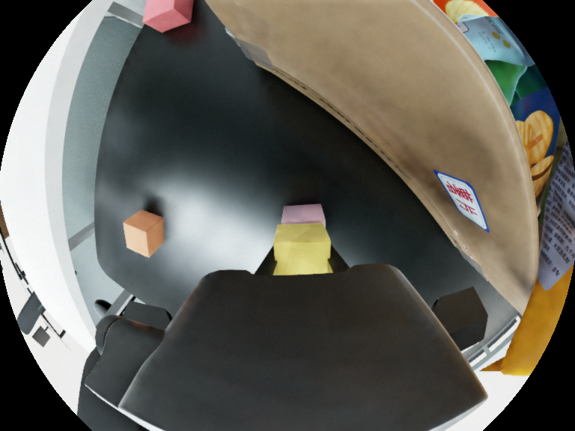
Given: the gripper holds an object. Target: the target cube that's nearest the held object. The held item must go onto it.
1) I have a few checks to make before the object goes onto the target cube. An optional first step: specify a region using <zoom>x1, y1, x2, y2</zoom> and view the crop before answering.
<zoom>230, 200, 330, 300</zoom>
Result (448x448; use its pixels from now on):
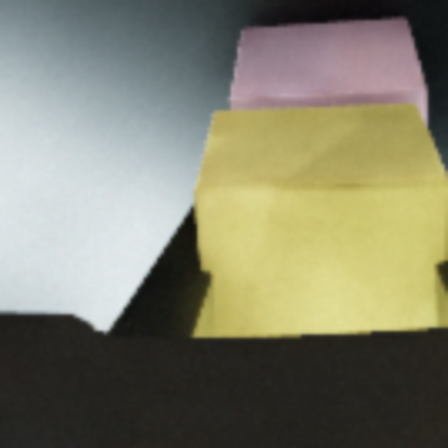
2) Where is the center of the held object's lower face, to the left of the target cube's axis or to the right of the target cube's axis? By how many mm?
2.9 mm left
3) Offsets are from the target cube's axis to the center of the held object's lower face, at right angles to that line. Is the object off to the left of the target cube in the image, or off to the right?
It's off to the left.
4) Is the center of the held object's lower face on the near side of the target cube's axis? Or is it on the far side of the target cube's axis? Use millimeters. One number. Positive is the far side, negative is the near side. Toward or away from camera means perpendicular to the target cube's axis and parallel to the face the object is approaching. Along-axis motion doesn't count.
0.4
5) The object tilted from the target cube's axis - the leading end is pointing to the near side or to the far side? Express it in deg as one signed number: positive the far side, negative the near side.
8
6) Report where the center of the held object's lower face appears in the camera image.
(318, 197)
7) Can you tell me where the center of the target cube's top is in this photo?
(333, 180)
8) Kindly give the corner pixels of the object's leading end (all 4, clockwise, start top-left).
(213, 109), (417, 101), (415, 278), (226, 285)
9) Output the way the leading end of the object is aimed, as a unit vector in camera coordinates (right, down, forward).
[0.04, -0.27, 0.96]
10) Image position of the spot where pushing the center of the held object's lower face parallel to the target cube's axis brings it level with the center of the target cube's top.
(318, 182)
